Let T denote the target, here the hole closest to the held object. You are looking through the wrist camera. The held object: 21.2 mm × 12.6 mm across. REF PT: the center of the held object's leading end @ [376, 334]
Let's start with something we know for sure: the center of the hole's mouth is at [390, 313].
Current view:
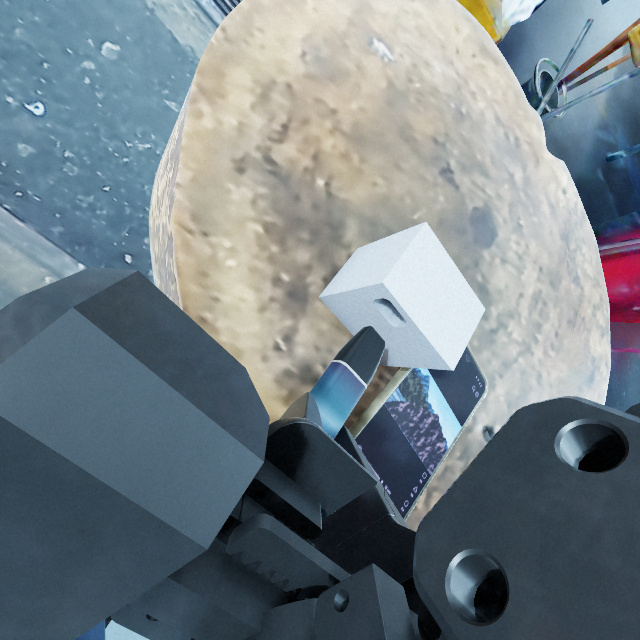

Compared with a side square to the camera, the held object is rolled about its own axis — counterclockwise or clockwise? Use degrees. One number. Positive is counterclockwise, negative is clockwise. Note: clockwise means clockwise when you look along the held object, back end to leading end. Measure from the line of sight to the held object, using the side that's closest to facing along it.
-31.2
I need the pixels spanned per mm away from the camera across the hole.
1.0
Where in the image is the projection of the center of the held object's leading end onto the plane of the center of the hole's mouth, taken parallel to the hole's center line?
[389, 315]
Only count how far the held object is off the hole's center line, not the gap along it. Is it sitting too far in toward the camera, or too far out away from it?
Too far out away from it
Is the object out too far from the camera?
Yes
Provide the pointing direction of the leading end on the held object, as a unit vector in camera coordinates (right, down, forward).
[0.56, -0.71, 0.42]
